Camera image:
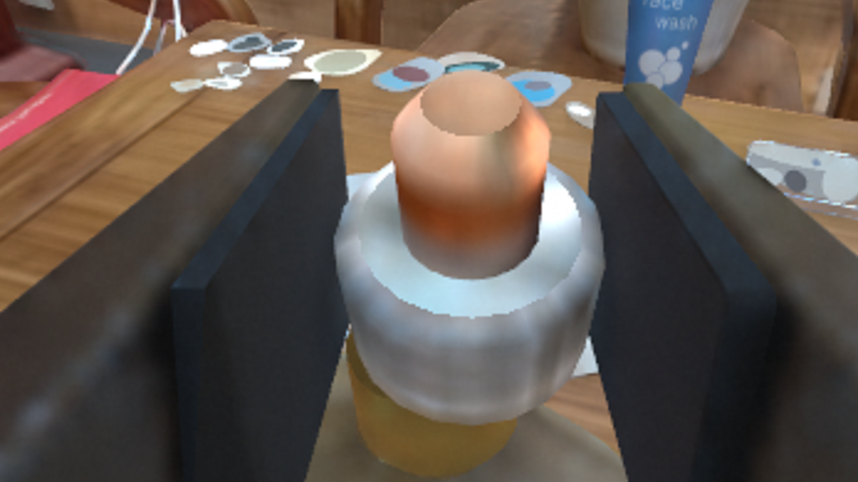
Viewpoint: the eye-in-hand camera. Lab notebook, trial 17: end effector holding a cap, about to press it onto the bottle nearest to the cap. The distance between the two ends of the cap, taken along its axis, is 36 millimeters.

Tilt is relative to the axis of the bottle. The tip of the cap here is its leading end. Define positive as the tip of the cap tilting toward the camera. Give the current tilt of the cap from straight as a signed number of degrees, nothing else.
-13

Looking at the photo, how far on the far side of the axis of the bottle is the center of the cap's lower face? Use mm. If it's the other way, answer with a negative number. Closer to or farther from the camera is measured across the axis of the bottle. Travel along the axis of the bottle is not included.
-2.3
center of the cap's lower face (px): (470, 319)
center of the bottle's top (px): (434, 339)
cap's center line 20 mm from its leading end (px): (470, 219)
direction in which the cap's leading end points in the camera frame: [-0.02, 0.56, 0.83]
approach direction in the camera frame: [-0.01, 0.73, 0.69]
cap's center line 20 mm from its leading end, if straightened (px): (470, 193)
